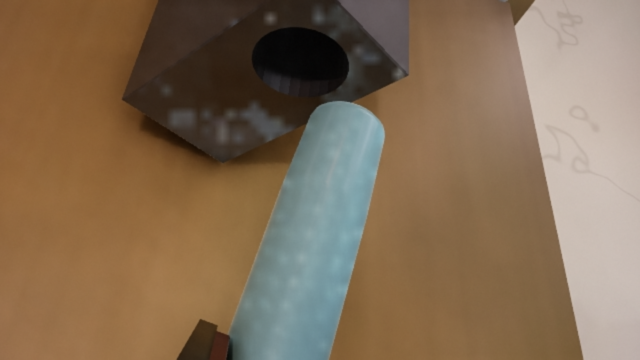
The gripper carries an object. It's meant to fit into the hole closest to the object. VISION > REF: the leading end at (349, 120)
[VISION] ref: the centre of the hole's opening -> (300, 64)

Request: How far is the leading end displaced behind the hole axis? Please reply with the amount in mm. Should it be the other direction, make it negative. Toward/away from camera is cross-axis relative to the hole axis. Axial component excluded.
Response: 1.1
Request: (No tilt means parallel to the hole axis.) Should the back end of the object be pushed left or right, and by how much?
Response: Right, 10.6°
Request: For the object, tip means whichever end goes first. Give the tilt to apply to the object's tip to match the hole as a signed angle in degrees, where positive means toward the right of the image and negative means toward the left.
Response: -10.6°
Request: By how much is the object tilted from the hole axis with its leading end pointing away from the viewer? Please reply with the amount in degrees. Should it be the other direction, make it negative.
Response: -5.6
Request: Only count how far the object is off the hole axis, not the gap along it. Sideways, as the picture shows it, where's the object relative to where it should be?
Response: Too far right
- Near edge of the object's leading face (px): (353, 98)
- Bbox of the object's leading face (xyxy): [314, 97, 384, 140]
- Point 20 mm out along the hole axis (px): (291, 122)
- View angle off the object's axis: 56.9°
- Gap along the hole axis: 16.1 mm
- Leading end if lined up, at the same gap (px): (293, 110)
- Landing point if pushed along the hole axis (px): (353, 73)
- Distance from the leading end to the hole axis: 14.6 mm
